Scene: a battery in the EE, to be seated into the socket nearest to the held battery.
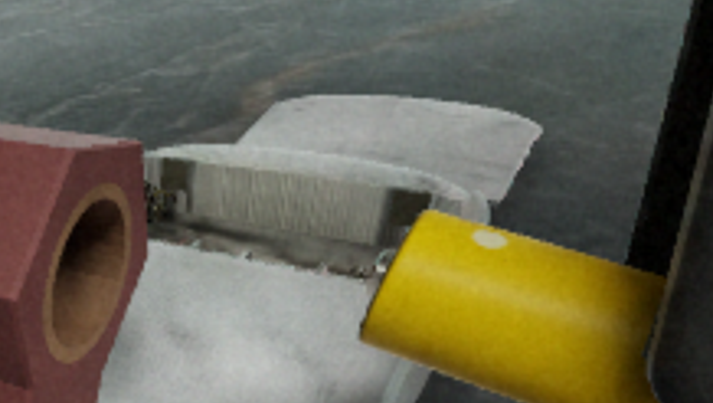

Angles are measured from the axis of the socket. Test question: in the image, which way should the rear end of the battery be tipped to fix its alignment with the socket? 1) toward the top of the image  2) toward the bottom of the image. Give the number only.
1
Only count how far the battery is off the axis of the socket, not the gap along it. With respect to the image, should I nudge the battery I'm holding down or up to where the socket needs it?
down
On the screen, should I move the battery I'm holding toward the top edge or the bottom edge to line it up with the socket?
bottom
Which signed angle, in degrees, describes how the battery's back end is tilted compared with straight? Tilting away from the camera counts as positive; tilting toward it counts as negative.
+4°
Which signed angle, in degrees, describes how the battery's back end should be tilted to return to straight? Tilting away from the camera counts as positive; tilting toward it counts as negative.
-4°
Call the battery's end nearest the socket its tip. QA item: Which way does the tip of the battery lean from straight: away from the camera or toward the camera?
The tip leans 4° toward the camera.
